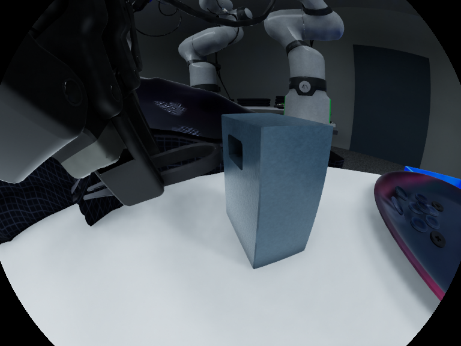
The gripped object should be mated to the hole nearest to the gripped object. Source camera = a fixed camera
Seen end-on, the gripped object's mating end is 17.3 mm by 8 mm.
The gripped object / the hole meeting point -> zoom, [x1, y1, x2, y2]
[160, 60, 310, 210]
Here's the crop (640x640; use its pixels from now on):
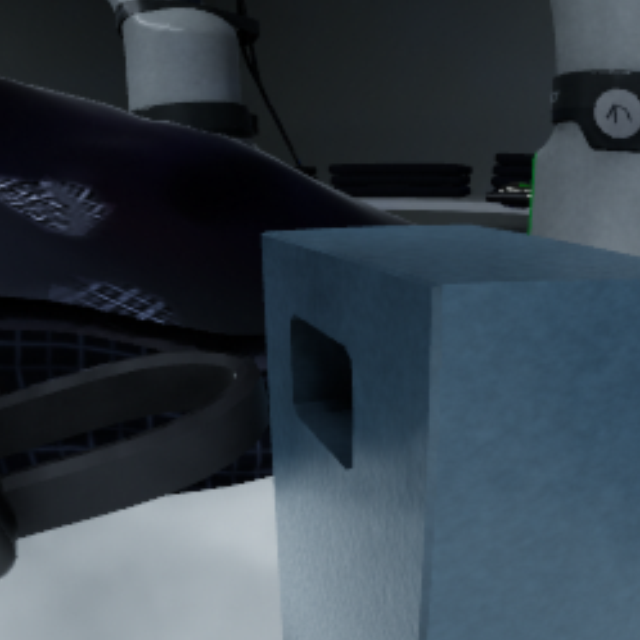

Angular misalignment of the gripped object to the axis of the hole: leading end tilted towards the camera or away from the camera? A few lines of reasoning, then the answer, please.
If it were straight, the gripped object would be seen about 78° from end-on
It's seen about 82° from end-on
Its back end leans 82 - 78 = 4° away from the camera, so its leading end points towards the camera
Answer: towards

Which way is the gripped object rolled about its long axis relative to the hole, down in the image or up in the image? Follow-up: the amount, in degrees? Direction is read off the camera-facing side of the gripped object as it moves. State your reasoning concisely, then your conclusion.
Across its leading end, its midline runs from (259, 361) to (268, 418)
Matched to the hole, that would run from (256, 356) to (271, 424)
So it's rolled about 20° down in the image
Answer: down, 20°

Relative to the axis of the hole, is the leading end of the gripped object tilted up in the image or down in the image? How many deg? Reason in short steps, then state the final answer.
Leading end at (263, 390)
20 mm back along its center line: (86, 440)
If it were straight, that would be at (79, 415)
The difference has a component of 25.8 px down in the image
At about 9.36 px/mm, that's 25.8 / 9.36 = 2.8 mm
Its back end leans asin(2.8 / 20) = 8° that way, so its leading end points up in the image
Answer: up, 8°

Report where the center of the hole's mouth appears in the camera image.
(318, 385)

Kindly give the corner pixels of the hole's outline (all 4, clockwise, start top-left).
(289, 311), (352, 351), (353, 478), (293, 411)

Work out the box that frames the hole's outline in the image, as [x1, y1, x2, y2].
[289, 311, 353, 478]

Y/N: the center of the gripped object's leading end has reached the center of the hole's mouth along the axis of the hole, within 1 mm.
no

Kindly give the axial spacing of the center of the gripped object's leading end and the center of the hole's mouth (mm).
6.3 mm

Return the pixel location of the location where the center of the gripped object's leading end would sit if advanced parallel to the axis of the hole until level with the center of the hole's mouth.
(318, 384)
